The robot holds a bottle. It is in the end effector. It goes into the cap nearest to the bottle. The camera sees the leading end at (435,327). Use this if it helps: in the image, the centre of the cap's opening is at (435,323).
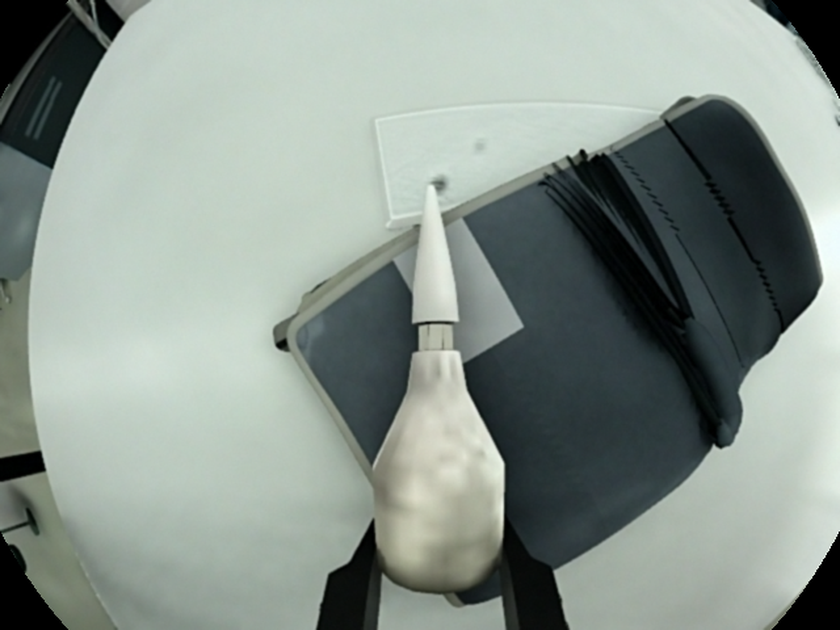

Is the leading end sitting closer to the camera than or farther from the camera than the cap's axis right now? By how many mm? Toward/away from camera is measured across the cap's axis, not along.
Hard to tell from this view: probably between 5.0 mm closer and 18.0 mm farther. A closer look or another angle would help.
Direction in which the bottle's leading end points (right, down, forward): [-0.02, -0.97, 0.24]
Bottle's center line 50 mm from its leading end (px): (438,475)

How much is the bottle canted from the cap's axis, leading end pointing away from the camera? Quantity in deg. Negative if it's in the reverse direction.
7.7

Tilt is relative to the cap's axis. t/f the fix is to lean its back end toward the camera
false
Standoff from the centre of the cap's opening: 1.4 mm
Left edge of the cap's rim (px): (415,323)
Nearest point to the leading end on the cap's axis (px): (435,327)
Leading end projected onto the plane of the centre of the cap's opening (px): (435,323)
